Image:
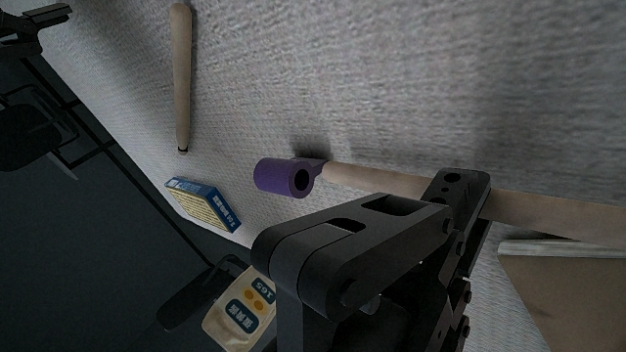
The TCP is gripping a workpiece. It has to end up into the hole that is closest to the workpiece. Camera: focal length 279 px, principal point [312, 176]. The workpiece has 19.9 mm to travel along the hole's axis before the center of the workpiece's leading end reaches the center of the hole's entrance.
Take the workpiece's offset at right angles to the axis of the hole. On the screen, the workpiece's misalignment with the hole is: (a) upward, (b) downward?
(a) upward
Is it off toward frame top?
Yes
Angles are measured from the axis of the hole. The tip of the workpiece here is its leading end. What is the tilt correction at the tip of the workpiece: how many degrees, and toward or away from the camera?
4° toward the camera
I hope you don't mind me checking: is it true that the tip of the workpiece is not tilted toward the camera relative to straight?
Yes
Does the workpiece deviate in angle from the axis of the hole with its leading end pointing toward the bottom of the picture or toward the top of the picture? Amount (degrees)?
Up, 3 degrees
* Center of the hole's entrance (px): [302, 179]
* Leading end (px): [326, 170]
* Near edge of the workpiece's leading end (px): [320, 169]
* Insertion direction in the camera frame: [-0.75, -0.11, 0.66]
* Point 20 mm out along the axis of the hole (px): [322, 183]
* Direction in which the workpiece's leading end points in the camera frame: [-0.69, -0.15, 0.71]
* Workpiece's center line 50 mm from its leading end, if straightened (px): [392, 178]
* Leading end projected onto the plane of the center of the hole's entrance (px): [306, 167]
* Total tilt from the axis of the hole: 5 degrees
